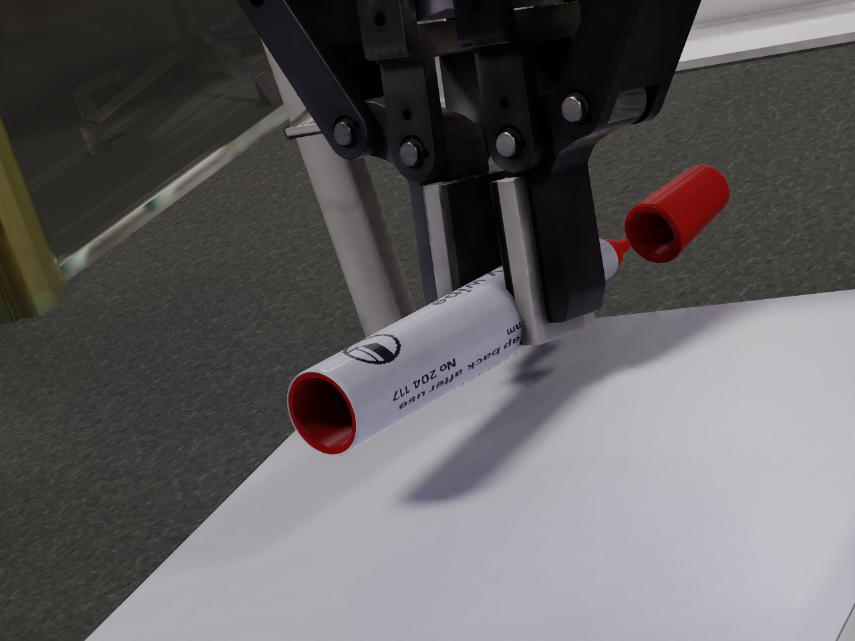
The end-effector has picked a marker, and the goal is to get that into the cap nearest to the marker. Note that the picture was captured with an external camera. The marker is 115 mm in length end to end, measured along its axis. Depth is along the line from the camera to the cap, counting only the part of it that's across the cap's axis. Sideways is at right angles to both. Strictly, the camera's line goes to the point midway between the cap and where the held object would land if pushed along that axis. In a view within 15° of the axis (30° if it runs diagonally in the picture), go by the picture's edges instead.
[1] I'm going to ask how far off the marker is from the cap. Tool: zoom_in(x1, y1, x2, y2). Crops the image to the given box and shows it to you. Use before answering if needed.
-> zoom_in(600, 140, 730, 270)
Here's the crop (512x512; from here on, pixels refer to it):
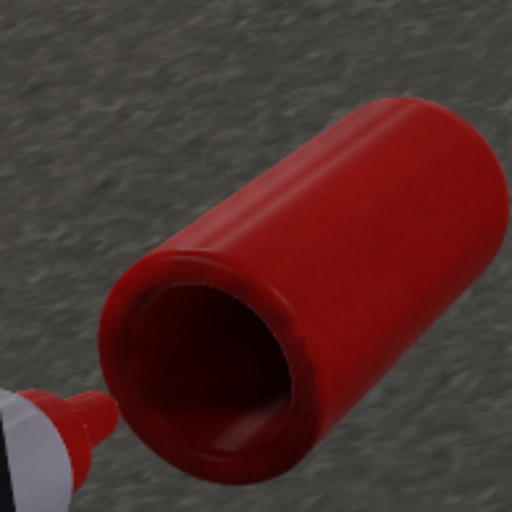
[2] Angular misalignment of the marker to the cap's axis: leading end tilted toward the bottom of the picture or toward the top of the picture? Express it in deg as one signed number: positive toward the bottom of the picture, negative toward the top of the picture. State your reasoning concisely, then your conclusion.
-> Leading end at [117, 402]
10 mm back along its center line: [27, 453]
If it were straight, that would be at [34, 472]
The difference has a component of 19.8 px toward the top of the picture
At about 16.7 px/mm, that's 19.8 / 16.7 = 1.2 mm
Its rear end leans asin(1.2 / 10) = 7° that way, so its leading end points toward the bottom of the picture
Final answer: 7
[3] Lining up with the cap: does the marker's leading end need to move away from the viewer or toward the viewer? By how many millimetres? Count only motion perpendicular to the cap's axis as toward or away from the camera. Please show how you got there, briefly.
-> Leading end at [117, 402], cap at [205, 373]
Gap along the axis ≈ 10.0 mm
Pushed straight in, it lands at [197, 334]
Its miss has a component of 19.9 px toward the viewer
Scale that way ≈ 12.56 px/mm
Offset = 19.9 / 12.56 = 1.6 mm
Final answer: 1.6 mm away
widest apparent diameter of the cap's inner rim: 188 px
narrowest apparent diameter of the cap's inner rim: 144 px
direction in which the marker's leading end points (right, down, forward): [0.61, -0.33, 0.72]
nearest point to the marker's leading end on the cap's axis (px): [124, 442]
